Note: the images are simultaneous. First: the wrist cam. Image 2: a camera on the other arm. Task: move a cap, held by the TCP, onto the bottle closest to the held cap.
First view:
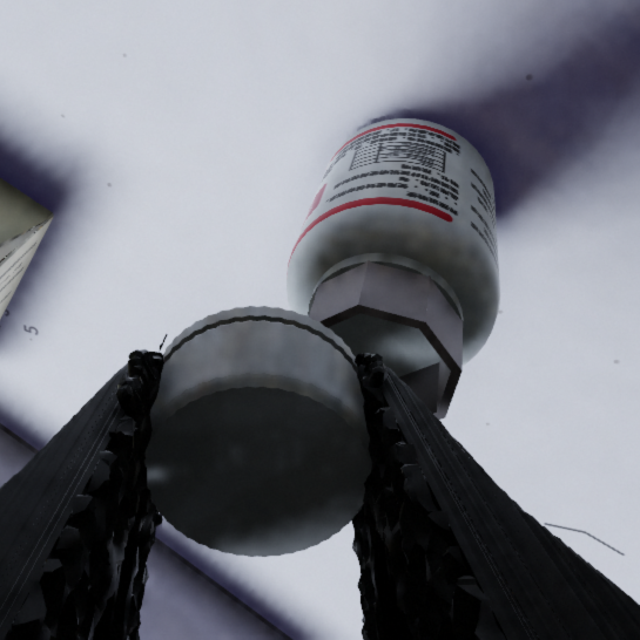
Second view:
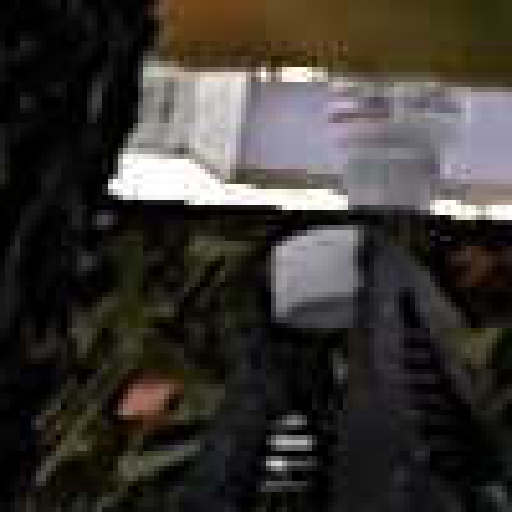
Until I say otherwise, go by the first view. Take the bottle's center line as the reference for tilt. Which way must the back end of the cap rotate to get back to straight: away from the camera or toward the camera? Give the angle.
Away from the camera, 7°
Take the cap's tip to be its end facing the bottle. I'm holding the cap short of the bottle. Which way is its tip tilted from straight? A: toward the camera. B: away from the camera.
B
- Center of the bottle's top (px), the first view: (375, 373)
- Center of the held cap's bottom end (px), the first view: (258, 393)
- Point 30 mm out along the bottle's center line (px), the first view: (343, 557)
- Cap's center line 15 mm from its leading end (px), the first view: (256, 475)
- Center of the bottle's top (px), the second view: (388, 210)
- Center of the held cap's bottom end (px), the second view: (335, 248)
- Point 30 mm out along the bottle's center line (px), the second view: (374, 341)
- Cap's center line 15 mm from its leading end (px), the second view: (336, 310)
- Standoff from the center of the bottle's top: 9 mm
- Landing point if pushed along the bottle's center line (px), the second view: (339, 212)
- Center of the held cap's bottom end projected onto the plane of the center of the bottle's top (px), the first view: (273, 353)
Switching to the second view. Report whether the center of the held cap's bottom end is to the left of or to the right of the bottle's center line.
Left
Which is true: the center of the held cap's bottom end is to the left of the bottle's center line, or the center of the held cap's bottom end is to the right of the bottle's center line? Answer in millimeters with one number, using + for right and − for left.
-12
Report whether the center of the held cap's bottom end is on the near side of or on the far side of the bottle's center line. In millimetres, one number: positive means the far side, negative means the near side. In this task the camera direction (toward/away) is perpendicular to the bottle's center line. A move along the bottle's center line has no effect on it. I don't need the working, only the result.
9
